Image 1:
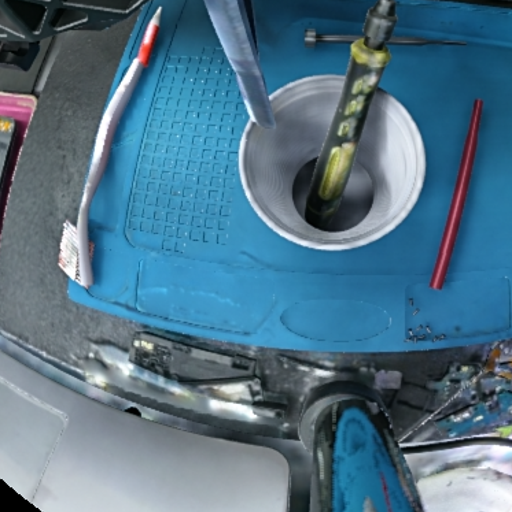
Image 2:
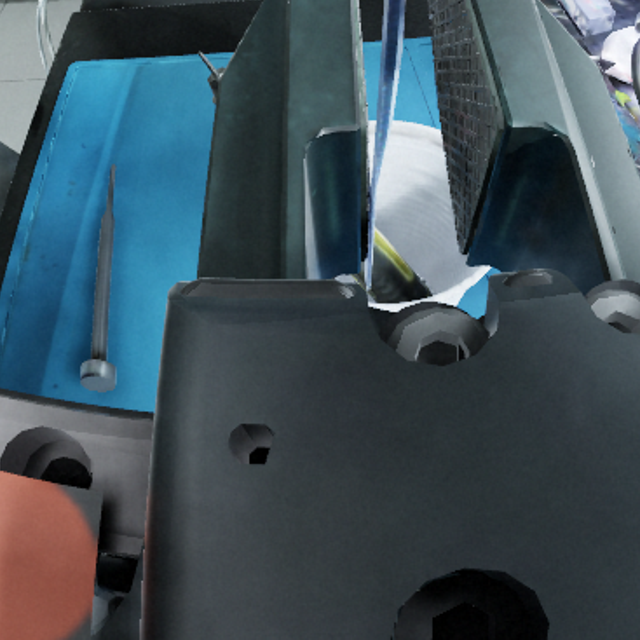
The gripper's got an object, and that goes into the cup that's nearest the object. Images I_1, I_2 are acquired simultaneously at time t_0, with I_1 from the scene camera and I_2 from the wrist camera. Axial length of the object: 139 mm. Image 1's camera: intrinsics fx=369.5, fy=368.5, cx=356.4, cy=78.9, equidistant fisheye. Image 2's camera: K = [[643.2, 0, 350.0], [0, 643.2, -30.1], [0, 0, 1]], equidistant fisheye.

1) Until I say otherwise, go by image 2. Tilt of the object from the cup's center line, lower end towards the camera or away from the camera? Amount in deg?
1 degree towards
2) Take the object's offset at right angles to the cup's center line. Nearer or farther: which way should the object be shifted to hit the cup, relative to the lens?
Farther
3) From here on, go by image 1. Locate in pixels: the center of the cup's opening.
(332, 154)
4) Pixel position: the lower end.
(266, 126)
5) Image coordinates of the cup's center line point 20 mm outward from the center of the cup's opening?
(332, 134)
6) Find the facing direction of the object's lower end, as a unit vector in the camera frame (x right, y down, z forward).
[-0.09, 0.50, 0.86]
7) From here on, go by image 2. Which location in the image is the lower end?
(368, 278)
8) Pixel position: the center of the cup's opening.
(385, 202)
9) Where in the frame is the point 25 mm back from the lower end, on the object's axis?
(370, 216)
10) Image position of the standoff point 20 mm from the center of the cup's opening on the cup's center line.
(387, 154)
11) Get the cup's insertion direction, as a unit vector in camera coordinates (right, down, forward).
[0.01, 0.87, 0.49]
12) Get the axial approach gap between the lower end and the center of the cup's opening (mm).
1.6
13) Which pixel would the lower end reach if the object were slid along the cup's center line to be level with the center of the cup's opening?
(368, 281)
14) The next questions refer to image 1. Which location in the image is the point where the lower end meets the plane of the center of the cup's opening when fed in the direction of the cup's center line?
(266, 128)
